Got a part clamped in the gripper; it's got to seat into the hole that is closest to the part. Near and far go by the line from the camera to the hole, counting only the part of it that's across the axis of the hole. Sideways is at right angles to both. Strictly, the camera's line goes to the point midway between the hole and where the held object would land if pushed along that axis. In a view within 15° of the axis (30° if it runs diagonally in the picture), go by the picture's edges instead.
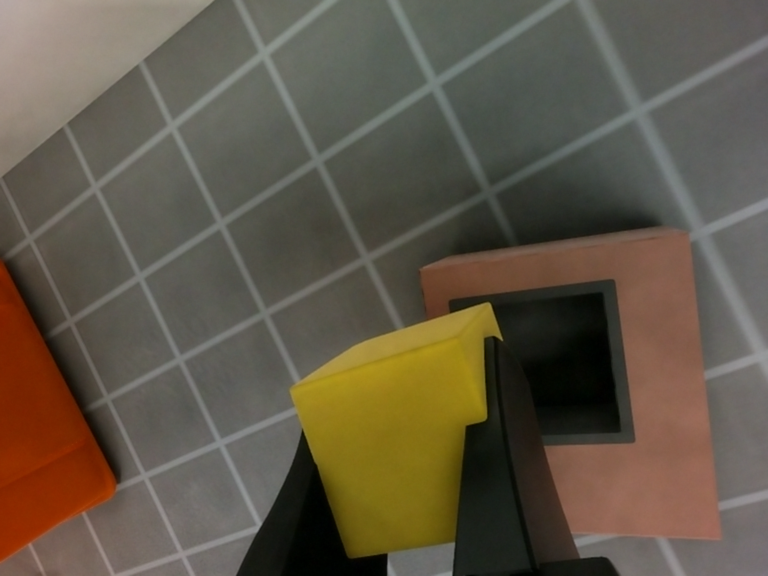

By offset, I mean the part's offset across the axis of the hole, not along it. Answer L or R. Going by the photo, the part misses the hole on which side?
L
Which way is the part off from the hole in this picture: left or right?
left
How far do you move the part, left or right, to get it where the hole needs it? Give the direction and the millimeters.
17.4 mm right
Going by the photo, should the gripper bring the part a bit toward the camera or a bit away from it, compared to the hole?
A bit toward the camera, 9.7 mm.
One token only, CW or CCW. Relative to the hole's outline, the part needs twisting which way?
CW
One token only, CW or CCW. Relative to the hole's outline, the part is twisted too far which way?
CCW
